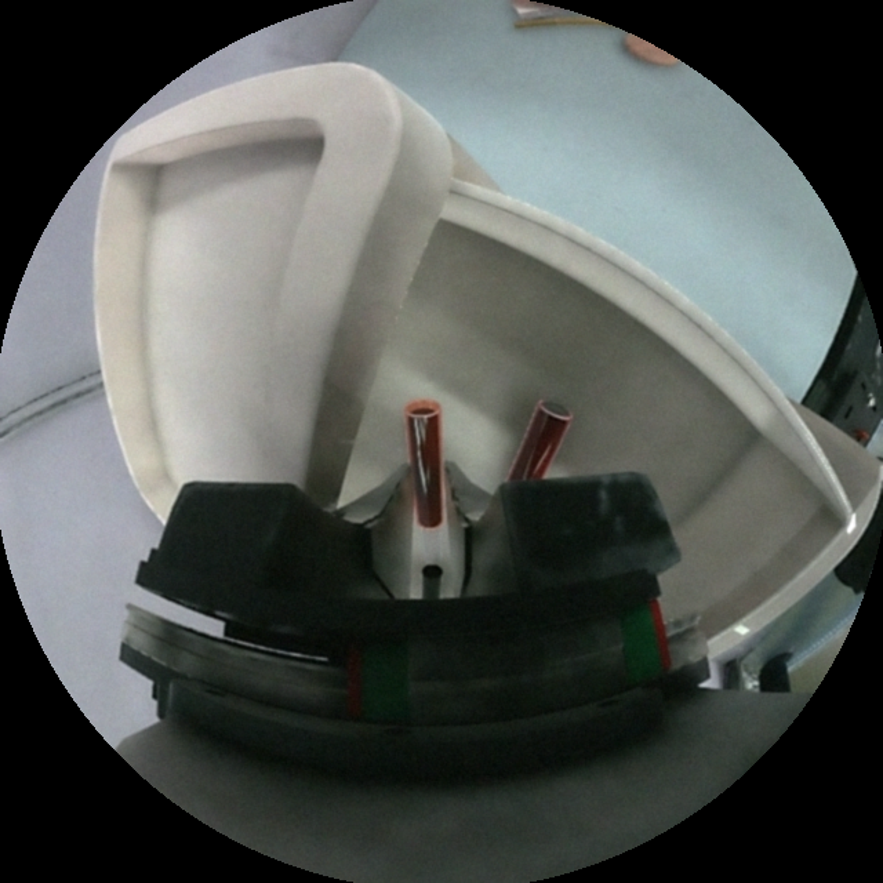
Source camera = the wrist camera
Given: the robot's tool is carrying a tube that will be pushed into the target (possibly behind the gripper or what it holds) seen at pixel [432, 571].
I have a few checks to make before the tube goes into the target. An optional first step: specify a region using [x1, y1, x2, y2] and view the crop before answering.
[370, 480, 510, 620]
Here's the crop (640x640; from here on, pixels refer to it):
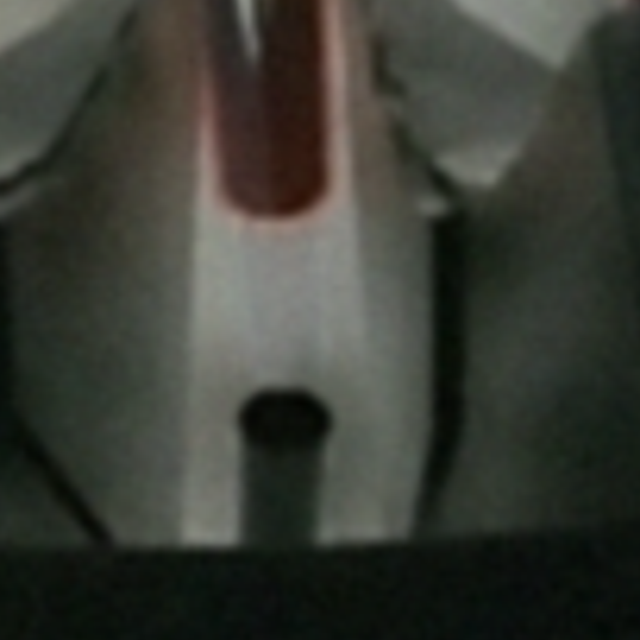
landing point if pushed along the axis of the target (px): (285, 433)

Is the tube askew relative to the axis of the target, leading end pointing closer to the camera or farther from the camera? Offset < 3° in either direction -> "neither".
farther
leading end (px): (288, 359)
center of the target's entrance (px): (284, 420)
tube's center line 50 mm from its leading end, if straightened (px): (304, 52)

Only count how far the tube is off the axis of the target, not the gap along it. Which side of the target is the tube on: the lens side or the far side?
the lens side

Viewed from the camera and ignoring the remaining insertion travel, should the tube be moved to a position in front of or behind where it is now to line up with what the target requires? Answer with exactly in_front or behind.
behind
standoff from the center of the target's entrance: 15.5 mm

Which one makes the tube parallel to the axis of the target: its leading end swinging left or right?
left

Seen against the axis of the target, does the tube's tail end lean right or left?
left
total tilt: 9°
